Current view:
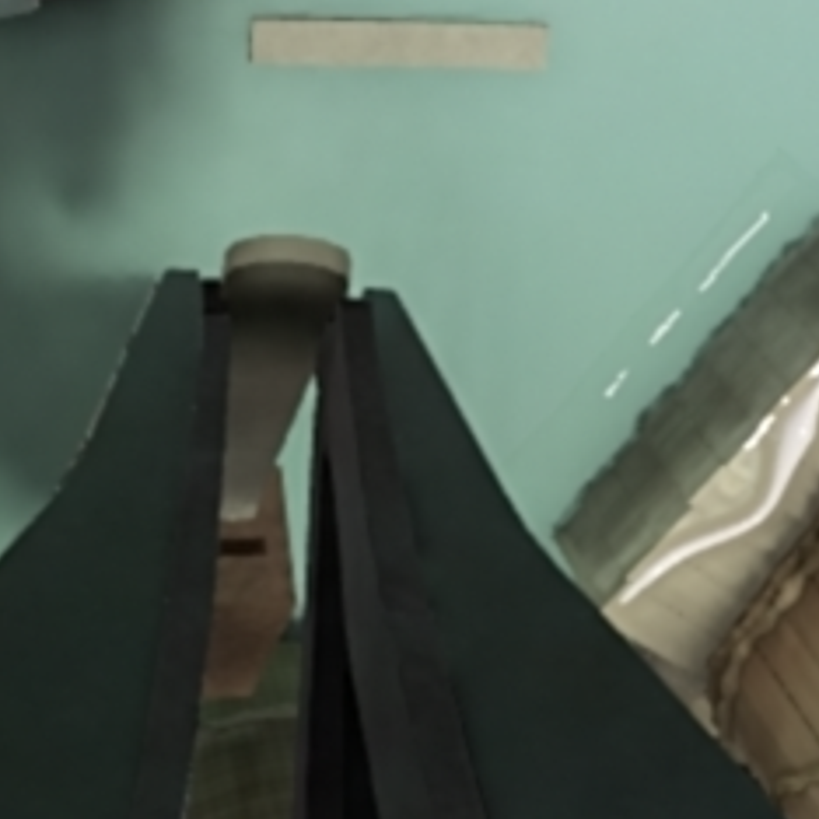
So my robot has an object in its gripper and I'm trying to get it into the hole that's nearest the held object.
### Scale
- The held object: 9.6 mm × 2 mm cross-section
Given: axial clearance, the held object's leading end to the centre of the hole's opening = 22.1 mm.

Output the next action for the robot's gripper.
Tilt the object's rear end 15° away from the camera, pivoting on its leading end. Turn it 7° counterclockwise, as seen from its rear end. Shift the object 3.7 mm right and 5.8 mm away from the camera. Then slide it straight in.
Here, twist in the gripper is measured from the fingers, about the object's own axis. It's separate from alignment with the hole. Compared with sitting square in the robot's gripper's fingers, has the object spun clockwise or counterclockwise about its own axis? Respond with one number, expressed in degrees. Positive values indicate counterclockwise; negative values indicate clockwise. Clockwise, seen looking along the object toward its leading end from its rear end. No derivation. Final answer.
0
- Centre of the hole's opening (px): (232, 547)
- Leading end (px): (218, 512)
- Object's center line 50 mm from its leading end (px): (240, 435)
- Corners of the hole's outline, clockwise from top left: (197, 538), (265, 536), (267, 555), (198, 557)
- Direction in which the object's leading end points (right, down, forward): [-0.02, 0.29, 0.96]
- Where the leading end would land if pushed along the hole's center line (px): (198, 571)
